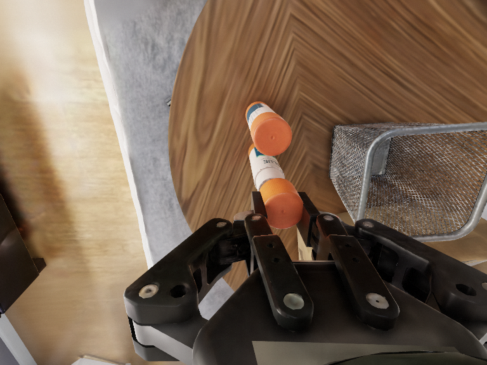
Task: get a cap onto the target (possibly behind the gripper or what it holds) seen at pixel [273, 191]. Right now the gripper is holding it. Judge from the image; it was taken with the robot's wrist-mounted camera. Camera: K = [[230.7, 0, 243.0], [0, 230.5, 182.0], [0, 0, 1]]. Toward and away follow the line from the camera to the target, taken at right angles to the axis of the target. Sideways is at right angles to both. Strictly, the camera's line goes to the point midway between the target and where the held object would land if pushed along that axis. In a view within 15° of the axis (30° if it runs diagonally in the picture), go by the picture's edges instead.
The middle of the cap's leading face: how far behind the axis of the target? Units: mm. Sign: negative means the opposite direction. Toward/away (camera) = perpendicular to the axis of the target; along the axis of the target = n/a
-2
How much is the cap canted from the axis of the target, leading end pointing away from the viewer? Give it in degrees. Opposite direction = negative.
+3
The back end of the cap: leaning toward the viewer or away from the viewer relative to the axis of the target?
Toward
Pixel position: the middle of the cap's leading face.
[277, 195]
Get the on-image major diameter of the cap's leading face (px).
38
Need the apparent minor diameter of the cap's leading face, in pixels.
34
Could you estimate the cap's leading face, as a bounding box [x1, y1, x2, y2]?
[258, 177, 295, 212]
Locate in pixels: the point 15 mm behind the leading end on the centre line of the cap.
[280, 204]
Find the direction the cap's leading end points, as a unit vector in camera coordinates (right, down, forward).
[-0.03, -0.37, 0.93]
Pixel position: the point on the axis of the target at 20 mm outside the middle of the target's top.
[277, 203]
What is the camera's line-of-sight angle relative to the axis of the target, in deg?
29
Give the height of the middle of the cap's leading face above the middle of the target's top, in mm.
13
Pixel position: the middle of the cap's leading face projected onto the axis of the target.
[275, 198]
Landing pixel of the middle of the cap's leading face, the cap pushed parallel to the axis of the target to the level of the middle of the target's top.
[274, 187]
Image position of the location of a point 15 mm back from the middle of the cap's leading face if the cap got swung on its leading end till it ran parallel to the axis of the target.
[280, 205]
